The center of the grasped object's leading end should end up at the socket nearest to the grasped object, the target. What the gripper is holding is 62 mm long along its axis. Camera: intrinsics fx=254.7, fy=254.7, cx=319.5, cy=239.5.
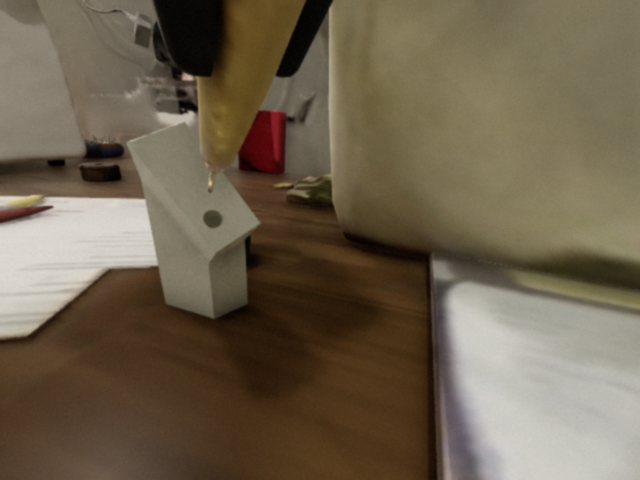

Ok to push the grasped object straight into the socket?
Not yet. Move the grasped object 2.6 mm to the right and 4.9 mm toward the viewer. Then slide it straight in.
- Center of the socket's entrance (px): (213, 218)
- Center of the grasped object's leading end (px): (210, 191)
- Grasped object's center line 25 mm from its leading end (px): (219, 146)
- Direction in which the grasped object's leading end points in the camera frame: [-0.45, 0.18, 0.88]
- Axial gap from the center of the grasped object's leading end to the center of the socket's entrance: 8.8 mm
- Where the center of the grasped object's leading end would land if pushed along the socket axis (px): (208, 201)
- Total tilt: 1°
